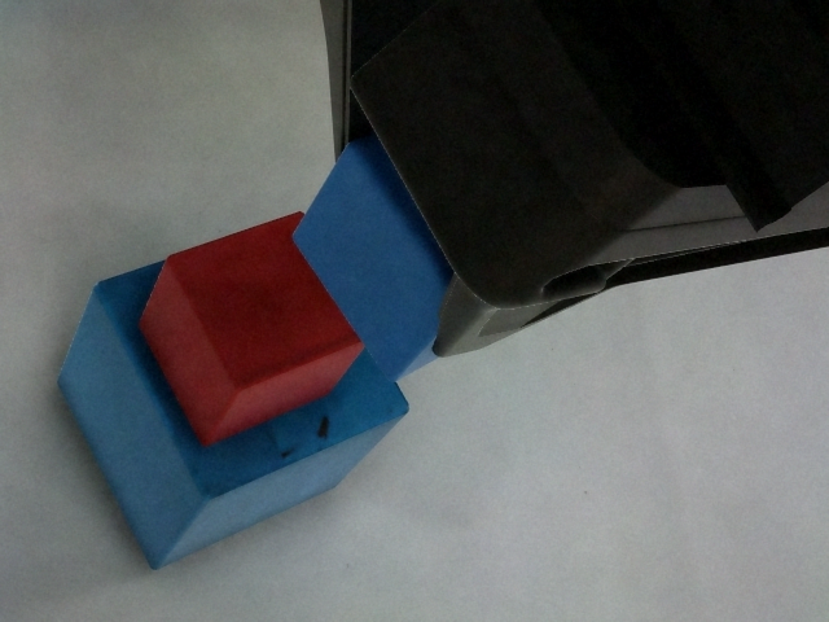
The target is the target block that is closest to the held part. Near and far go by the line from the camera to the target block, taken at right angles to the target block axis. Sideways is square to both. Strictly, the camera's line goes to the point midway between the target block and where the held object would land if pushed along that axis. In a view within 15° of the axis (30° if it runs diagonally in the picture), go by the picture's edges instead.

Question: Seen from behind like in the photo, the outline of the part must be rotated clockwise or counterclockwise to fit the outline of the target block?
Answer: clockwise
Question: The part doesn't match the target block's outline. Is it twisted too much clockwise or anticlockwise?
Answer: anticlockwise
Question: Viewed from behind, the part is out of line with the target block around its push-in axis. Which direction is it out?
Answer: Counterclockwise
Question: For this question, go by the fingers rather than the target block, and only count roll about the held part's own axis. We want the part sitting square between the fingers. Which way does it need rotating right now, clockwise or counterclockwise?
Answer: It needs rotating clockwise, by 7°.
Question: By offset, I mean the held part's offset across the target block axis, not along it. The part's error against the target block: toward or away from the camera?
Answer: Toward
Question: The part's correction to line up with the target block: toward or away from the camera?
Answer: Away
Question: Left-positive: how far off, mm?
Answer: -17 mm
